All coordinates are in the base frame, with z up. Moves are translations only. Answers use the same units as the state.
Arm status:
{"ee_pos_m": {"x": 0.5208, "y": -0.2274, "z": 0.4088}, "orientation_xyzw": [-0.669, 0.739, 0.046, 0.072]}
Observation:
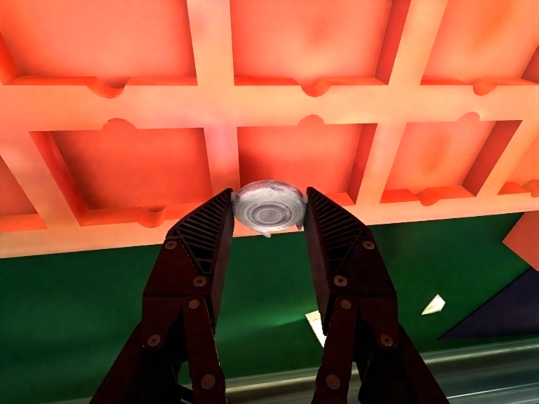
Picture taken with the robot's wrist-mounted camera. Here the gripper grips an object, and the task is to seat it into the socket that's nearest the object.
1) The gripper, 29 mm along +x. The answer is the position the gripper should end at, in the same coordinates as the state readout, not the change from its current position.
{"x": 0.5498, "y": -0.2274, "z": 0.4088}
